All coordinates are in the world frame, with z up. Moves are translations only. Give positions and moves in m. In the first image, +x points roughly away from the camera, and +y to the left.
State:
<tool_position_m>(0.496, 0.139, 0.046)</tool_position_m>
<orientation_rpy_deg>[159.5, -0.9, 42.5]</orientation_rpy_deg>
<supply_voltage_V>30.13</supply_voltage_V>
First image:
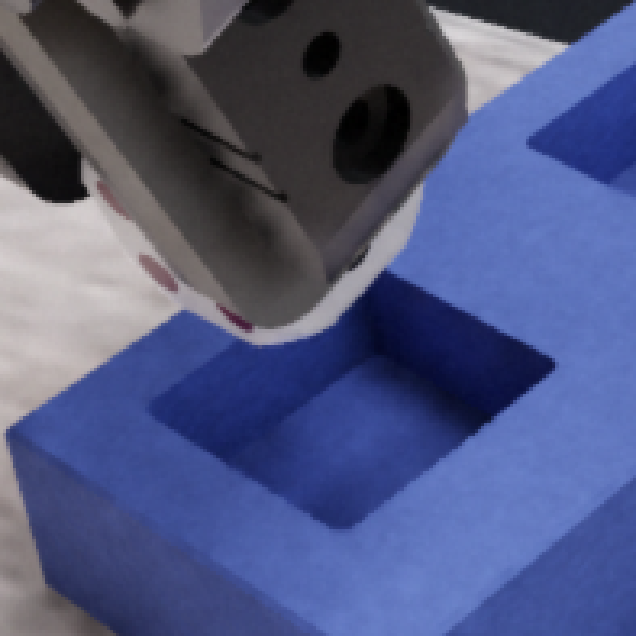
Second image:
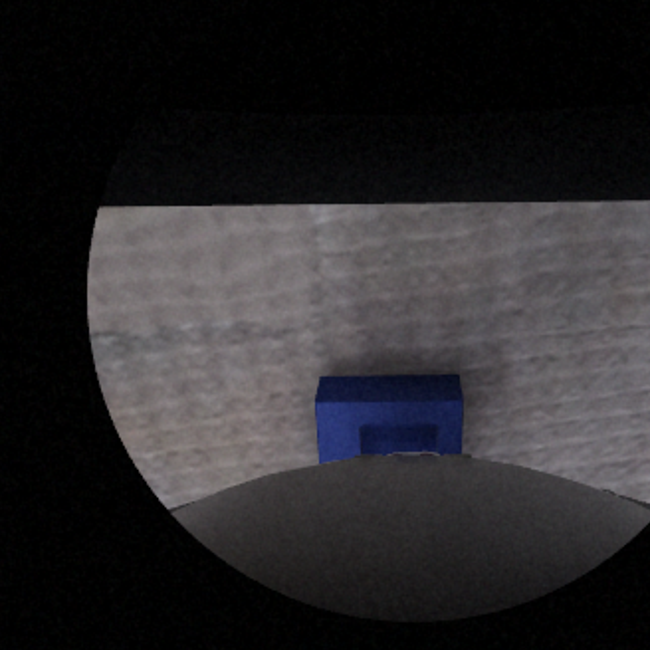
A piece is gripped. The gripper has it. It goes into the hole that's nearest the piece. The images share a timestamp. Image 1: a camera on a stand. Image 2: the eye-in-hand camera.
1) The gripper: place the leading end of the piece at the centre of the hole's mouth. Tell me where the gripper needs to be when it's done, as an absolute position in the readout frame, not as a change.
(0.494, 0.137, 0.035)

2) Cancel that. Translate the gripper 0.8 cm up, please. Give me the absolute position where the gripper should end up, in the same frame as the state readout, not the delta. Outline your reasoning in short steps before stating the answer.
Now at (0.496, 0.139, 0.046)
Move by (0.000, 0.000, 0.008)
x: 0.496 + 0.000 = 0.496
y: 0.139 + 0.000 = 0.139
z: 0.046 + 0.008 = 0.054
So: (0.496, 0.139, 0.054)
